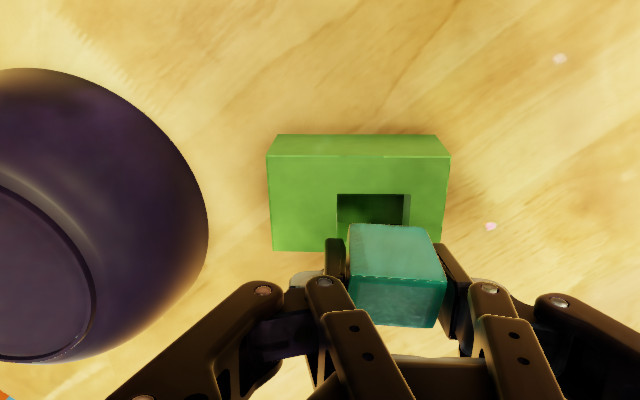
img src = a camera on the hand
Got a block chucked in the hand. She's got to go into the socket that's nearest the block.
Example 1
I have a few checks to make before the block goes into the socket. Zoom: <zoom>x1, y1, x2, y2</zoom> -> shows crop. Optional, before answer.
<zoom>280, 180, 480, 380</zoom>
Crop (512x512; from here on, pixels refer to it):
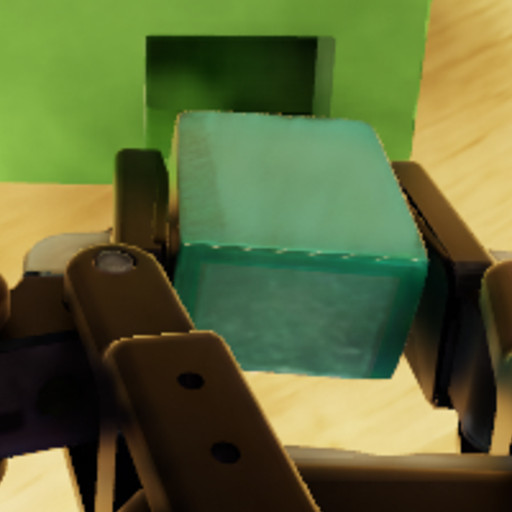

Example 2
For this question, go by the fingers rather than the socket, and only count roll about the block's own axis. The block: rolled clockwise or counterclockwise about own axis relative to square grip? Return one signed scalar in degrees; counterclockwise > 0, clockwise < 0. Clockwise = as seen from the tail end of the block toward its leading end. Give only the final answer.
-1.6
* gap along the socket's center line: 23.6 mm

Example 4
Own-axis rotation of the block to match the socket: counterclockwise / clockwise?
counterclockwise
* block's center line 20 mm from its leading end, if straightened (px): (276, 244)
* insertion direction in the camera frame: [0.06, -0.42, 0.91]
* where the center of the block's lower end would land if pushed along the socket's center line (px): (253, 107)

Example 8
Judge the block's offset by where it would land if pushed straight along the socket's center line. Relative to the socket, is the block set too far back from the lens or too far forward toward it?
Too far back from the lens, 2.1 mm.
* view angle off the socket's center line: 27.8°
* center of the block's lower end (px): (264, 173)

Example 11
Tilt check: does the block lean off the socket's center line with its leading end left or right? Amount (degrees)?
0.4° left
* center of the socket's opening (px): (237, 100)
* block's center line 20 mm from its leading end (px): (278, 254)

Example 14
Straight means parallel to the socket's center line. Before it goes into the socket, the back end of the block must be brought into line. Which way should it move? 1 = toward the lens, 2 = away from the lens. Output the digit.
1
